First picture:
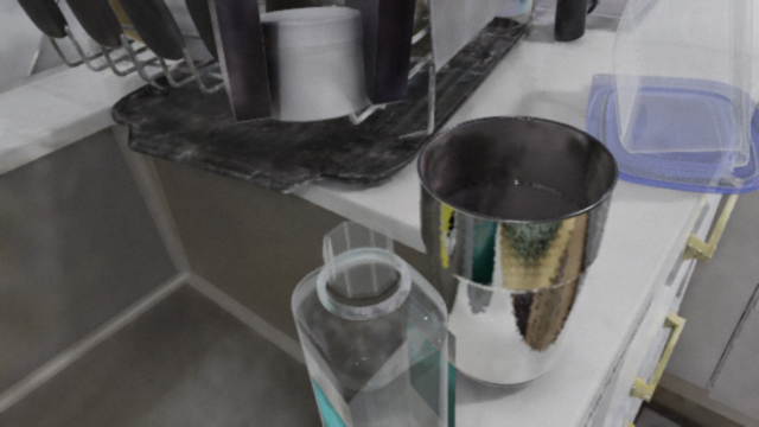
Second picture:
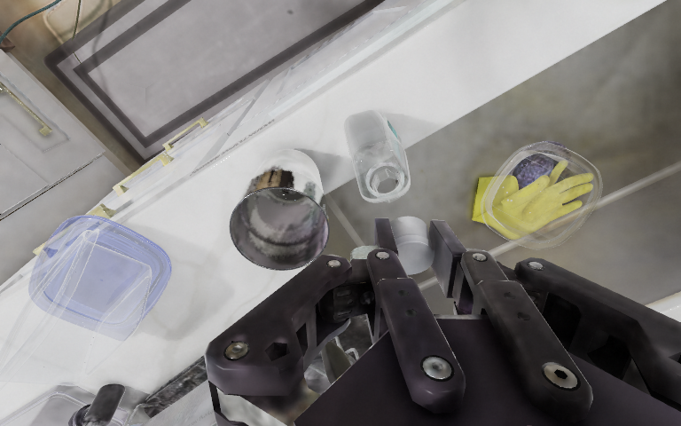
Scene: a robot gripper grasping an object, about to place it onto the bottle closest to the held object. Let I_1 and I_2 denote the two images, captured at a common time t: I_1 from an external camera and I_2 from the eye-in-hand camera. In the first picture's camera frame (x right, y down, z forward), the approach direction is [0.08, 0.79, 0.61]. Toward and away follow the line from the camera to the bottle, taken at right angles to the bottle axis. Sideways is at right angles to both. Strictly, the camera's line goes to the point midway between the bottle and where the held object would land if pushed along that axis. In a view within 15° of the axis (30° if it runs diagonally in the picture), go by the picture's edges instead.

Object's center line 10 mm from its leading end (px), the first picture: (310,58)
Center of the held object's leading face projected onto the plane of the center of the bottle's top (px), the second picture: (392,203)
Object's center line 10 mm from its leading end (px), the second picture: (408,246)
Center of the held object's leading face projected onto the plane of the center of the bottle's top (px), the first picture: (336,223)
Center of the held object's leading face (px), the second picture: (405,232)
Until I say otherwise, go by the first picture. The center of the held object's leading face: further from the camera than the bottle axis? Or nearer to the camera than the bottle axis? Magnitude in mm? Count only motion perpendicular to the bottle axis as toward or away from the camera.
8 mm further
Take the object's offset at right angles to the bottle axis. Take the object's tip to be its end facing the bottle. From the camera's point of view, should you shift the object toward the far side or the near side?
The near side
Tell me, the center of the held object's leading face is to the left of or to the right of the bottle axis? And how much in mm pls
5 mm left
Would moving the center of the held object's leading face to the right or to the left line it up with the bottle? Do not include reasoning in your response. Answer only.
Right
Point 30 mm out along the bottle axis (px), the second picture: (400,215)
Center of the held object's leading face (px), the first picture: (316,105)
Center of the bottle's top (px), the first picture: (358,241)
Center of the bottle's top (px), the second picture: (389,189)
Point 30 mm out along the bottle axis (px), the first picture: (342,131)
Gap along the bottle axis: 33 mm
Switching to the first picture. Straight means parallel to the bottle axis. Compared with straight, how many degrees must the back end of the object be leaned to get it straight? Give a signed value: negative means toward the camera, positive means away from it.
-10°
